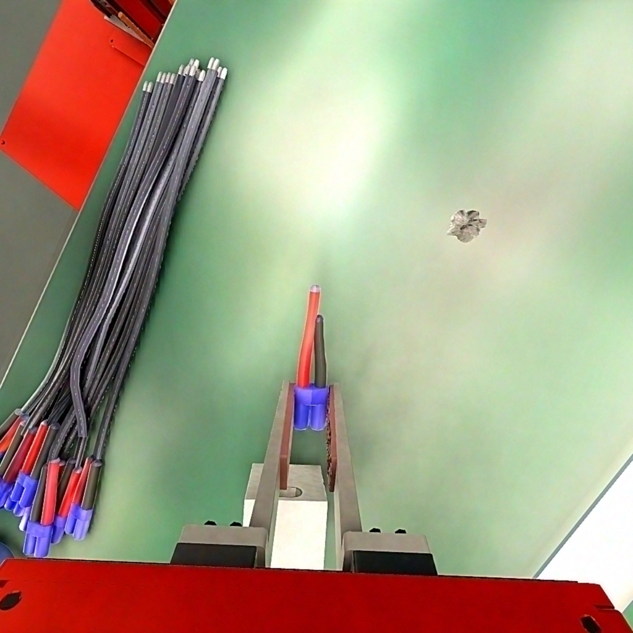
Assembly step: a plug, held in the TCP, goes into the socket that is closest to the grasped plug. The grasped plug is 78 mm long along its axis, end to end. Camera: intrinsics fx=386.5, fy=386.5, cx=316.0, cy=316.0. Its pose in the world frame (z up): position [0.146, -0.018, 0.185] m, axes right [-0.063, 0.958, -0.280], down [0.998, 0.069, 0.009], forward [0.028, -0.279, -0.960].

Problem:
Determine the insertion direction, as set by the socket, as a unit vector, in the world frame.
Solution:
[1.00, 0.00, 0.00]
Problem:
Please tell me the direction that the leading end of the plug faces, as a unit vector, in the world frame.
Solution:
[0.96, -0.08, -0.26]
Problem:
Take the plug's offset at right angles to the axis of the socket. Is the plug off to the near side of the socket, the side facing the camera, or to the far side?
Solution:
far
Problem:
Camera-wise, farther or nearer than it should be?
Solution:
Farther
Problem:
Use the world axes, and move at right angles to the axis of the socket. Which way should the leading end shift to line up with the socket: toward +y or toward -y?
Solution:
-y
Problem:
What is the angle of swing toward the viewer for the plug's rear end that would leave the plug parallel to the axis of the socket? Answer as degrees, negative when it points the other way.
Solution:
-16
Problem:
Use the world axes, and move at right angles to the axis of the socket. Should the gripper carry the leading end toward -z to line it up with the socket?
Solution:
No
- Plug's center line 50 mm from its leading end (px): (314, 339)
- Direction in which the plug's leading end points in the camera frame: [-0.06, 0.95, 0.29]
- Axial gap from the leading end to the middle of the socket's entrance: 3.45 cm
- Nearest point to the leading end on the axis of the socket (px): (286, 427)
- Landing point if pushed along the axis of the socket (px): (304, 489)
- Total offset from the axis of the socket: 1.28 cm
